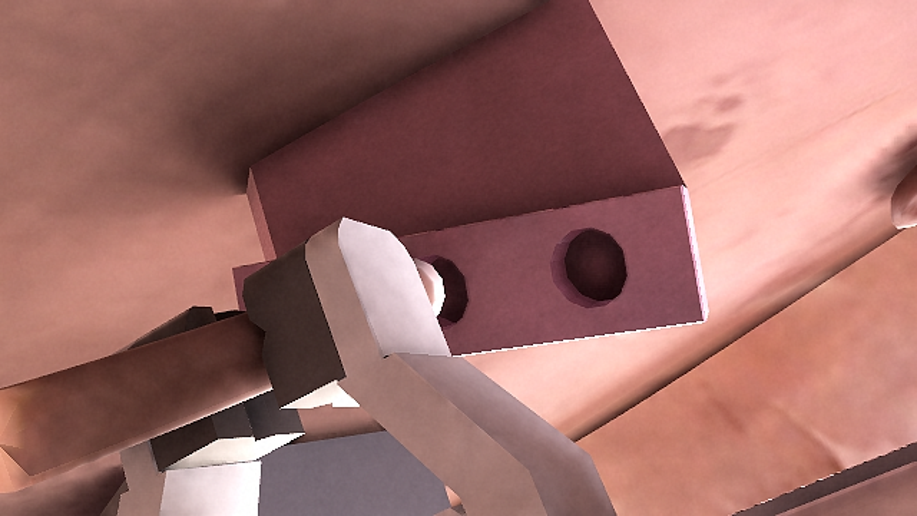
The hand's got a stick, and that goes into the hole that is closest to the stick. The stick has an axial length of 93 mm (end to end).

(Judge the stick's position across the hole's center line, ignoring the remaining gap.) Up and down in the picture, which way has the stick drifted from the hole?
Up

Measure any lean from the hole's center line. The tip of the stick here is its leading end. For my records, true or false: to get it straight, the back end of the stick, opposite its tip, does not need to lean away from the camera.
True

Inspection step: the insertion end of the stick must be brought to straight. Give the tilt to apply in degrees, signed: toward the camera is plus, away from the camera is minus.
-3.3°

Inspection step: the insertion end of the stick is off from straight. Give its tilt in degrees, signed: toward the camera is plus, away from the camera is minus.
3.3°
